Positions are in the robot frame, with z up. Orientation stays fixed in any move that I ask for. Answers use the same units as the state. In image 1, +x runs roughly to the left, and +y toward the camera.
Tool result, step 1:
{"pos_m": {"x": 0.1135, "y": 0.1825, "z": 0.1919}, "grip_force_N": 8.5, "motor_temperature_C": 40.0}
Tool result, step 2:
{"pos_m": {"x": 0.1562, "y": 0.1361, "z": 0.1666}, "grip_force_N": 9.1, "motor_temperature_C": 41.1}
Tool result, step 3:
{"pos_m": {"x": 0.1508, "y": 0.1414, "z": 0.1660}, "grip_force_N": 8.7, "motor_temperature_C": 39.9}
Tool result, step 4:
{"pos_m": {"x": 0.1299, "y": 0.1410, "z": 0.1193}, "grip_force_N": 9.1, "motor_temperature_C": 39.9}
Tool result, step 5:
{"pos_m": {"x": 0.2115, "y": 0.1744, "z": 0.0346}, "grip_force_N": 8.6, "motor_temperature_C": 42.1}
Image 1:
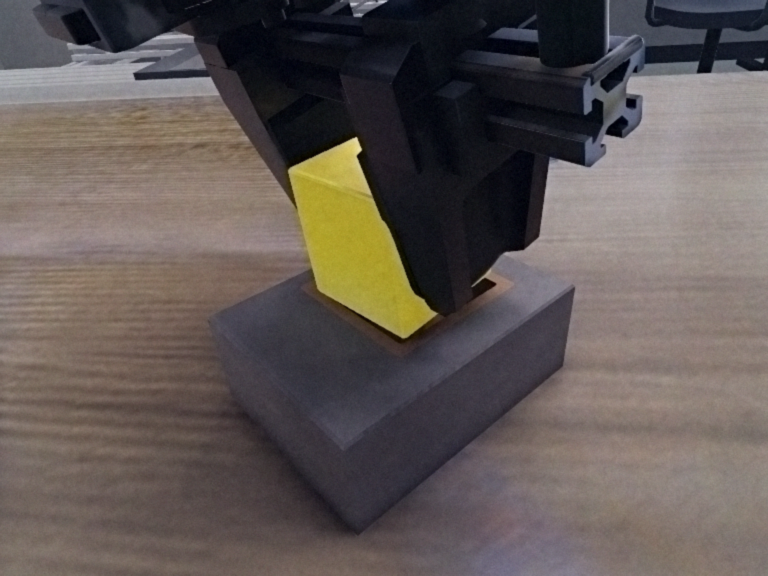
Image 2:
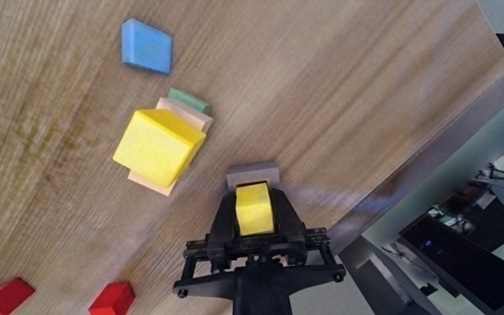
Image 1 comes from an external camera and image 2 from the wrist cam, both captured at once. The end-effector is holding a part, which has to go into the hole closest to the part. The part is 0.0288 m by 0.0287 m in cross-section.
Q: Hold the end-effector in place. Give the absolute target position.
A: {"x": 0.2115, "y": 0.1744, "z": 0.0346}
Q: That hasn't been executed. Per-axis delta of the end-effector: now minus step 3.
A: {"x": 0.0607, "y": 0.0330, "z": -0.1314}
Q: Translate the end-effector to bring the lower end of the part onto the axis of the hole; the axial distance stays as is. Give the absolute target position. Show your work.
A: Now at {"x": 0.2115, "y": 0.1744, "z": 0.0346}
Move by {"x": -0.0004, "y": -0.0006, "z": 0.0000}
x: 0.2115 - 0.0004 = 0.2111
y: 0.1744 - 0.0006 = 0.1738
z: 0.0346 + 0.0000 = 0.0346
Answer: {"x": 0.2111, "y": 0.1738, "z": 0.0346}
